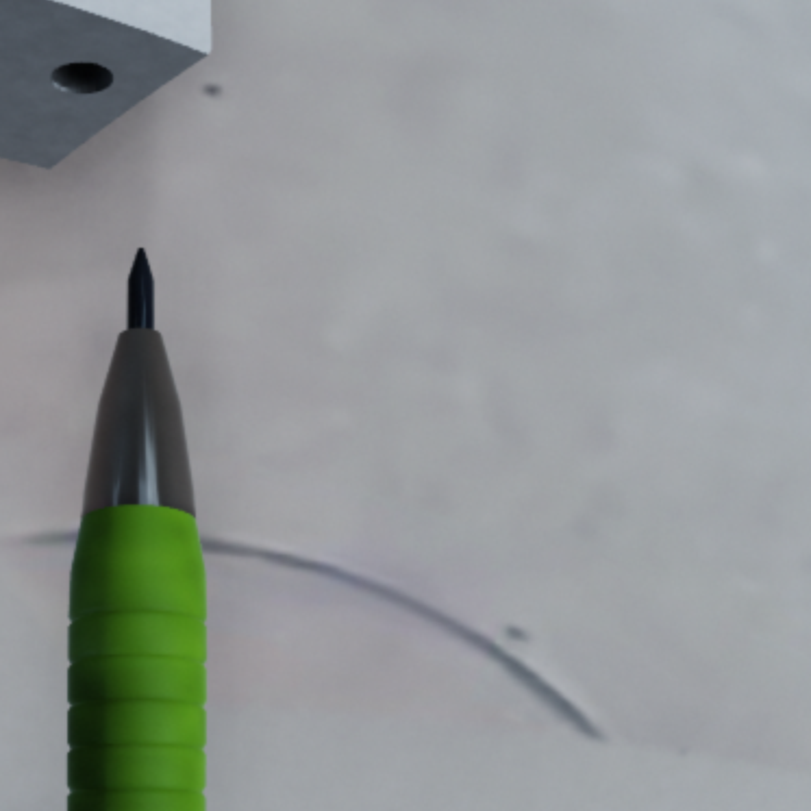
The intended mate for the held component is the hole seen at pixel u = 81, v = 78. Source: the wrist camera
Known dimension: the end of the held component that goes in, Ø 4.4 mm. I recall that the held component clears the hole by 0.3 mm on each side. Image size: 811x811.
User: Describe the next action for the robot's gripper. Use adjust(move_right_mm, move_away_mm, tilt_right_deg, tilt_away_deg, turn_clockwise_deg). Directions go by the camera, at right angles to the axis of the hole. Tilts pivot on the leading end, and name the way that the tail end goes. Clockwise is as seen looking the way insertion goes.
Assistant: adjust(-4.8, 1.9, 0, 5, 0)
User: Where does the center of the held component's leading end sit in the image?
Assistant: (141, 249)
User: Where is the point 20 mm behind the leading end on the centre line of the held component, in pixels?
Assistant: (137, 482)
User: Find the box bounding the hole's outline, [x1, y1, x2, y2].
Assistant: [49, 62, 113, 93]
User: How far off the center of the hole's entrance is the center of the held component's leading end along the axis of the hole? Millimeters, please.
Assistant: 18.4 mm
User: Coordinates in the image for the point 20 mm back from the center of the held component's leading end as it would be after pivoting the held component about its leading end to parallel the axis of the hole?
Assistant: (139, 488)
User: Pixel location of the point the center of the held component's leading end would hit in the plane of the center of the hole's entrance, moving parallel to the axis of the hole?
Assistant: (143, 66)
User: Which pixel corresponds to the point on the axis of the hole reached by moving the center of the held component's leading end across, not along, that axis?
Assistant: (77, 259)
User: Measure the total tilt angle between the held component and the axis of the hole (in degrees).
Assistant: 5
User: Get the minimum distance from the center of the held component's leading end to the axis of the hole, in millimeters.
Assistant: 5.1
